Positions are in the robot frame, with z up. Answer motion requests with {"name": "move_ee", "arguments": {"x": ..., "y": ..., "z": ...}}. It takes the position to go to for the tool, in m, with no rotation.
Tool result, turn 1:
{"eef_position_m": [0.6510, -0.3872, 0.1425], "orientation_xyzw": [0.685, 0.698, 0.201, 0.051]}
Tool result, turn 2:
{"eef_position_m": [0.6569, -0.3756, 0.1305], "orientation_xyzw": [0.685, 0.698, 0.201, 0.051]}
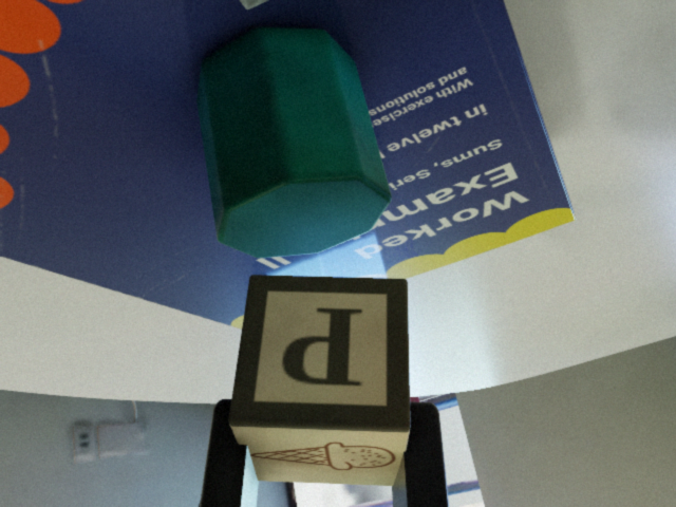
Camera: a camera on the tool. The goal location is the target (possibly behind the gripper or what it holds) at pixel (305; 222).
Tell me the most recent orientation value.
[0.685, 0.698, 0.201, 0.051]
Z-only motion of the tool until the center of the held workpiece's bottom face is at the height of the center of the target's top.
{"name": "move_ee", "arguments": {"x": 0.6569, "y": -0.3756, "z": 0.1045}}
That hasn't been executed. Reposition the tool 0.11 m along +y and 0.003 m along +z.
{"name": "move_ee", "arguments": {"x": 0.6569, "y": -0.2656, "z": 0.1335}}
